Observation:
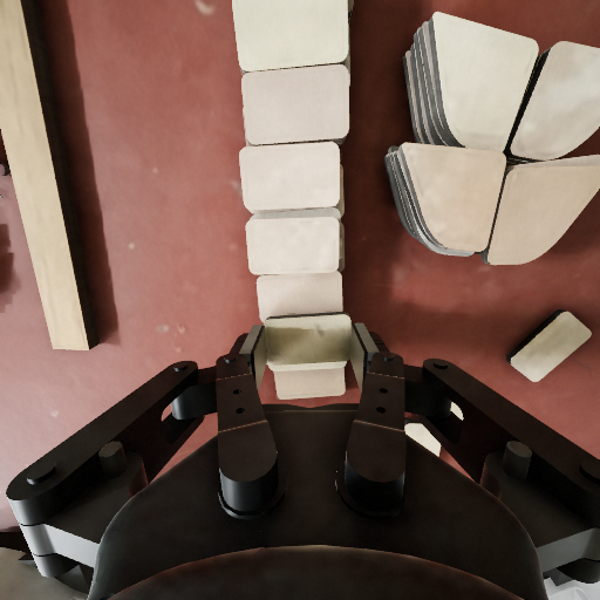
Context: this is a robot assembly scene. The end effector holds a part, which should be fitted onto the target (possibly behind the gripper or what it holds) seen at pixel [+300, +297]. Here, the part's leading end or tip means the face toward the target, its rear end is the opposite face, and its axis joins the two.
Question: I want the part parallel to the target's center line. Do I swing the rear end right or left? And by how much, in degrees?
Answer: 0 degrees
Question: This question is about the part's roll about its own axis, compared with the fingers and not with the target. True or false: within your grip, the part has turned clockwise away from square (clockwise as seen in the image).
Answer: False
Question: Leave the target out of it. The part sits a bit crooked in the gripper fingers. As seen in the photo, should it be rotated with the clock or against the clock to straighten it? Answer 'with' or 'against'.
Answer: with
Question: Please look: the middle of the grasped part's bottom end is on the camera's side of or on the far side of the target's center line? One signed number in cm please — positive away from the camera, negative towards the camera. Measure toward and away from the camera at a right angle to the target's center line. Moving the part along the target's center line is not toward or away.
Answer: 2.18
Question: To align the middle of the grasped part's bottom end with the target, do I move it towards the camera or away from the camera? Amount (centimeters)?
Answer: 2.18 cm towards
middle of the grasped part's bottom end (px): (308, 337)
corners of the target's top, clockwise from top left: (255, 275), (342, 269), (343, 319), (261, 324)
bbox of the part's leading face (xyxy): [263, 310, 350, 361]
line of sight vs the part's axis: 26 degrees
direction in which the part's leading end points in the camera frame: [0.02, -0.31, 0.95]
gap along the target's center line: 0.53 cm
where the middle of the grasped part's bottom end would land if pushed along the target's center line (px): (308, 333)
